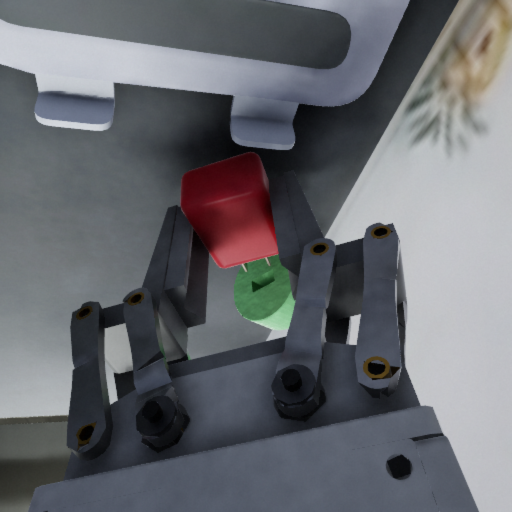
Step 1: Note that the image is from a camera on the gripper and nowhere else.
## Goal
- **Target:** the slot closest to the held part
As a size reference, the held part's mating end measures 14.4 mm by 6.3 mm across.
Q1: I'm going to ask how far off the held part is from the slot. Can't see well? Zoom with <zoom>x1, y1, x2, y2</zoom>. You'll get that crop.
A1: <zoom>140, 150, 310, 320</zoom>
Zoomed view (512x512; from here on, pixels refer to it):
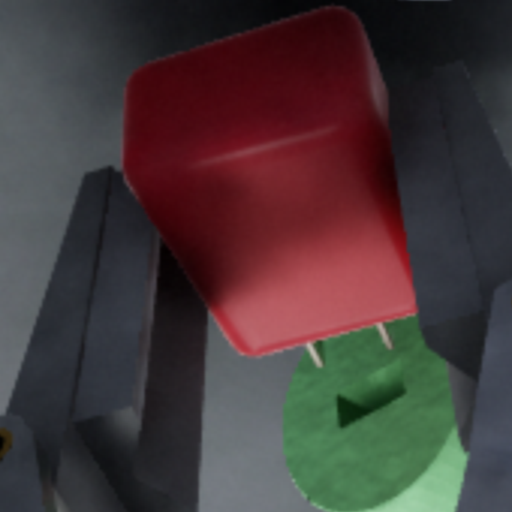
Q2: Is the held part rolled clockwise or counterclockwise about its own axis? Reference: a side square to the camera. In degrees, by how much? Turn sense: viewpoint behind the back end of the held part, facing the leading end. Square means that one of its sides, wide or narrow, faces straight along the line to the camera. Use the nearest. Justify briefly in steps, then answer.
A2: Across its leading end, its midline runs from (316, 355) to (394, 335)
Square to the camera, that would run from (318, 364) to (392, 326)
So it's rolled about 16° clockwise
=> clockwise, 16 deg
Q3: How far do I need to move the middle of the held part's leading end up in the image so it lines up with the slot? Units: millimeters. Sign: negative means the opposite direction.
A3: -6.5
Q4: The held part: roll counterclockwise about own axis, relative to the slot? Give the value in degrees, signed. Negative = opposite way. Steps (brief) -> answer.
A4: Across its leading end, its midline runs from (316, 355) to (394, 335)
Matched to the slot, that would run from (316, 354) to (395, 336)
So it's rolled about 2° counterclockwise
=> 2
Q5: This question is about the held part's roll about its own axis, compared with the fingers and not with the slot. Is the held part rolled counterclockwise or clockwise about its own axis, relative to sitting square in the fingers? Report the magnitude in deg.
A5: clockwise, 2 deg
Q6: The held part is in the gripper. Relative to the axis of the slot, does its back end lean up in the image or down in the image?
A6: up
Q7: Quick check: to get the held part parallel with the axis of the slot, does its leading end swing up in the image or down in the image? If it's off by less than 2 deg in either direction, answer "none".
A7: up
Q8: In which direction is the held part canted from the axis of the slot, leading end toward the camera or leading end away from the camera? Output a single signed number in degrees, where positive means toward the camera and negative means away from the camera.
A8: -15
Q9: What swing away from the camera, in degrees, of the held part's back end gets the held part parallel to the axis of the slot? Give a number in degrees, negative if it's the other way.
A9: 15
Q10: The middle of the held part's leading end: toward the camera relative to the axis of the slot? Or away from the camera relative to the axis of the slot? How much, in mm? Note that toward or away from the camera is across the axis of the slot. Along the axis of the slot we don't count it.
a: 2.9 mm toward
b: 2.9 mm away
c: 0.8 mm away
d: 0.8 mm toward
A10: a
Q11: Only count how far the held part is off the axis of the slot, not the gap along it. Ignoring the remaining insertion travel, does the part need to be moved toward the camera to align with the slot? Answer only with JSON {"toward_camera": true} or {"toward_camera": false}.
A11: {"toward_camera": false}
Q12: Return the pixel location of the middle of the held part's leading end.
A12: (355, 345)
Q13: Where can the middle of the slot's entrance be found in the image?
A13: (369, 394)
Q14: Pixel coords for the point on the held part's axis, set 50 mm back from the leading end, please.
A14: (255, 150)
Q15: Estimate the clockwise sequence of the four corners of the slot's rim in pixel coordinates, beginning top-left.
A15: (335, 393), (400, 358), (406, 395), (339, 430)
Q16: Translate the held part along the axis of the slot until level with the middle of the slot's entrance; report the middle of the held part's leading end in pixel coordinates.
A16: (396, 367)
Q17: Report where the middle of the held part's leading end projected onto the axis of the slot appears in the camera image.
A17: (328, 373)
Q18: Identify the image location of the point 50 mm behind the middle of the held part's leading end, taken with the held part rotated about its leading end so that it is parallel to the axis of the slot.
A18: (132, 225)
